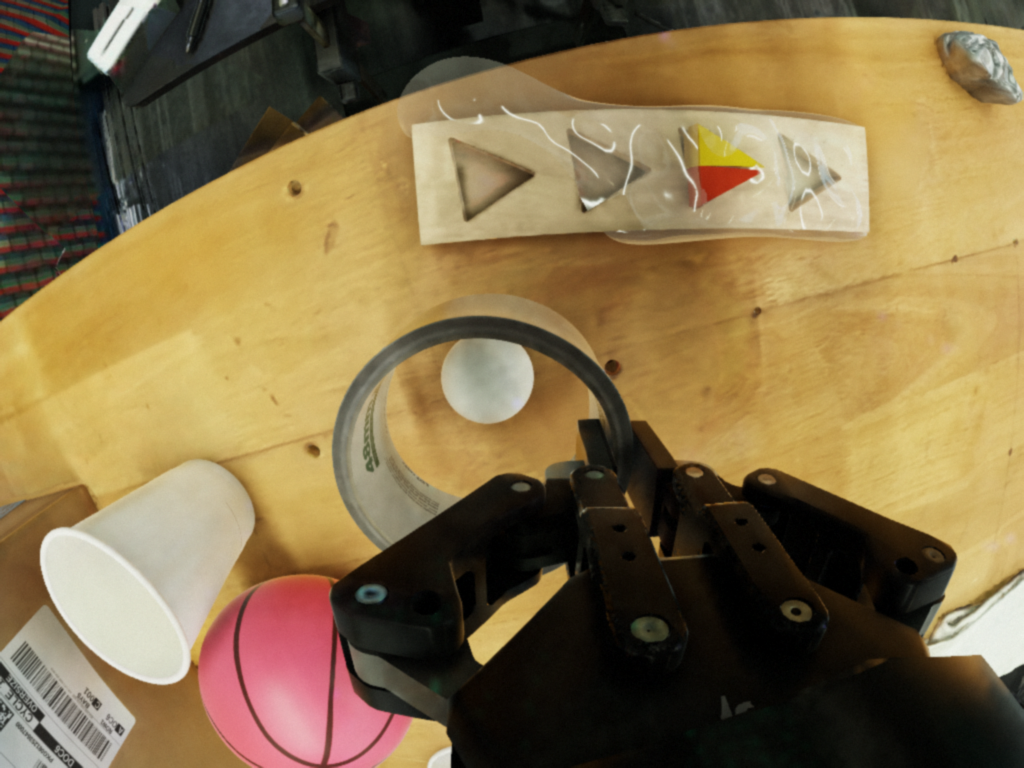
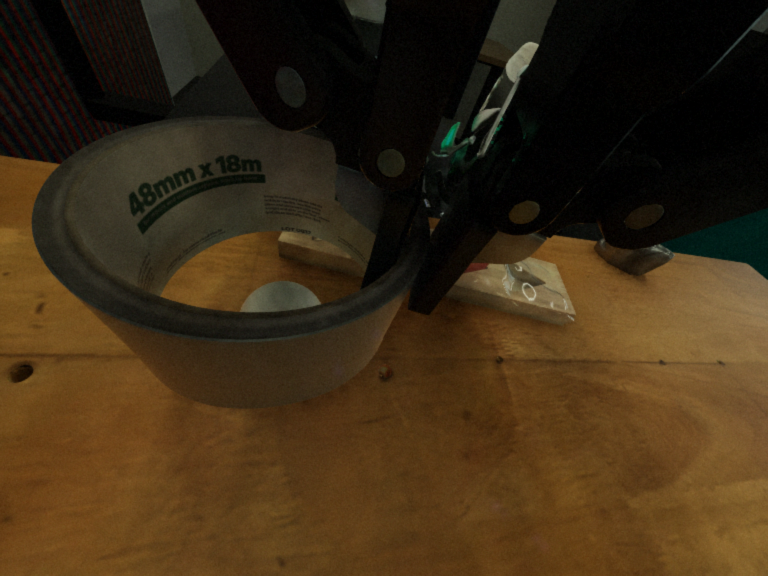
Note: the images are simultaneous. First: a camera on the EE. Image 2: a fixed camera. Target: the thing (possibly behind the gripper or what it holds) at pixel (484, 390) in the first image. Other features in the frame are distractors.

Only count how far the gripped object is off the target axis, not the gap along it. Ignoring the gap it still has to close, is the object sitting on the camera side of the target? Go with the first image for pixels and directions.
No

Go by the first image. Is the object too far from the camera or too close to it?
Too far from the camera, by 4.4 mm.

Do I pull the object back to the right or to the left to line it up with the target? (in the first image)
left
